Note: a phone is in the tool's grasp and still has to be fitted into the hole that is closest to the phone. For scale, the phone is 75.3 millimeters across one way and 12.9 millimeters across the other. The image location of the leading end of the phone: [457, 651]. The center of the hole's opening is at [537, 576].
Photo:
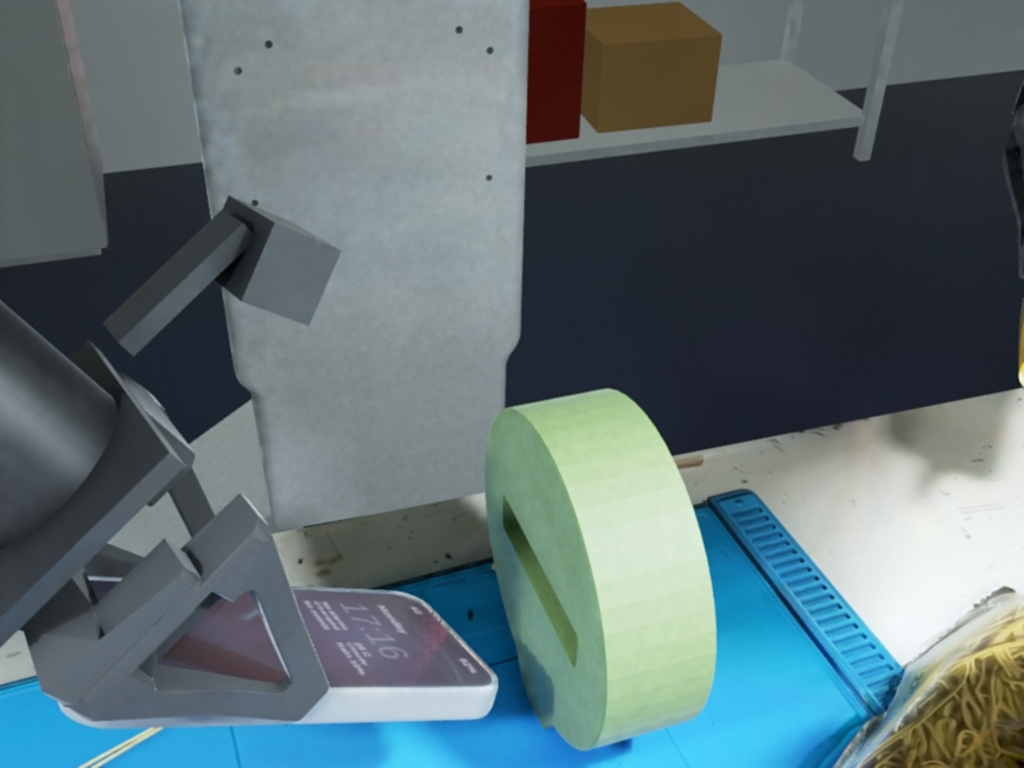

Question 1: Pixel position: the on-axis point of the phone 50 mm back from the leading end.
[337, 649]
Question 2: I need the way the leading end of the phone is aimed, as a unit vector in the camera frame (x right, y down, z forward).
[0.81, 0.15, 0.57]
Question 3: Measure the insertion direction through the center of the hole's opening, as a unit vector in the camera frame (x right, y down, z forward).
[0.94, -0.18, 0.28]
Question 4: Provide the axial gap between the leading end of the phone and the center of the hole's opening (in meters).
0.034 m
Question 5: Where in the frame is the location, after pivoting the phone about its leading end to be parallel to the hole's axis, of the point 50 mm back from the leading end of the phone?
[325, 685]
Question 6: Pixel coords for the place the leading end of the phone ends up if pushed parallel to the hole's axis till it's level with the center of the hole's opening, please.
[543, 629]
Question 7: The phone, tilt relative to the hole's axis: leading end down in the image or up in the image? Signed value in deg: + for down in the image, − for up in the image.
13
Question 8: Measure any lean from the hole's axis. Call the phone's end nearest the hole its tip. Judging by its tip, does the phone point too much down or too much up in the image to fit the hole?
down
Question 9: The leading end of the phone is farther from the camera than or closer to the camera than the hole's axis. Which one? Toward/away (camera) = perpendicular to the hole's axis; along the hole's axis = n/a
Farther
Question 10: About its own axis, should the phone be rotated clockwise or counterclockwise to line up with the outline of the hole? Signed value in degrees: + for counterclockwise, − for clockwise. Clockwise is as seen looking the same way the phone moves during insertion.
-16
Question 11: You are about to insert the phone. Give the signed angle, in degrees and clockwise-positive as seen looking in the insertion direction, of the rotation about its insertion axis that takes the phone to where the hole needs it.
+16°
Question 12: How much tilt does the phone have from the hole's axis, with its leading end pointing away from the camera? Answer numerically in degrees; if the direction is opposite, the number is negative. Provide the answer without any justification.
23
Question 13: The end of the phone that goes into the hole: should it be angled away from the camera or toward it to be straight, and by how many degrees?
Toward the camera, 23°
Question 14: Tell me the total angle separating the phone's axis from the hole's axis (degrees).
26 degrees
